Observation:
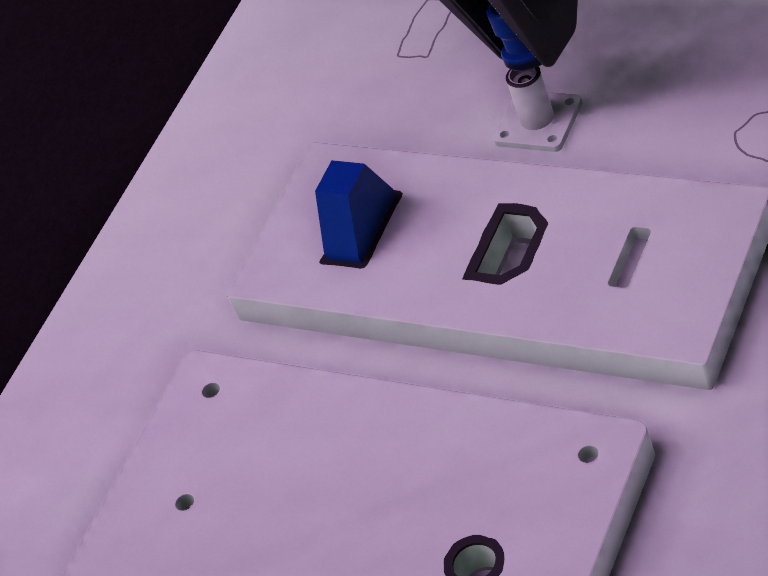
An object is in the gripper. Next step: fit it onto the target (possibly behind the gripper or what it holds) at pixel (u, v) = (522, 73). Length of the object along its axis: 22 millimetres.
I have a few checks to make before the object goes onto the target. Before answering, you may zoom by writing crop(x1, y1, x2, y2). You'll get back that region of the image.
crop(470, 0, 590, 120)
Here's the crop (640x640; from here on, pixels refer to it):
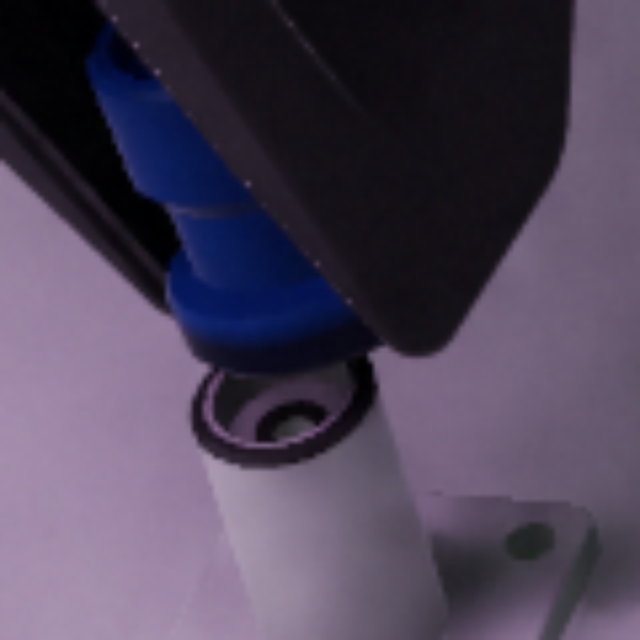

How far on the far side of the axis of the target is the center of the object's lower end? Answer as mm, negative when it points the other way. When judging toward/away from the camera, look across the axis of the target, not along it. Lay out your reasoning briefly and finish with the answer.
Leading end at (333, 293), target at (280, 391)
Gap along the axis ≈ 2.5 mm
Pushed straight on, it lands at (346, 335)
Its miss has a component of 32.6 px away from the camera
Scale that way ≈ 15.01 px/mm
Offset = 32.6 / 15.01 = 2.2 mm
Answer: 2.2

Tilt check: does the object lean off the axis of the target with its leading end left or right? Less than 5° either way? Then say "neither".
neither

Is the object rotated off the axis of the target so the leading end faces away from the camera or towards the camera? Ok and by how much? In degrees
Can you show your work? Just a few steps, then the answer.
If it were straight, the object would be seen about 49° from end-on
It's seen about 62° from end-on
Its top leans 62 - 49 = 13° away from the camera, so its leading end points towards the camera
Answer: Towards, 13°
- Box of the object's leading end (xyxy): [186, 204, 481, 384]
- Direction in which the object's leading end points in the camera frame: [0.37, 0.76, 0.53]
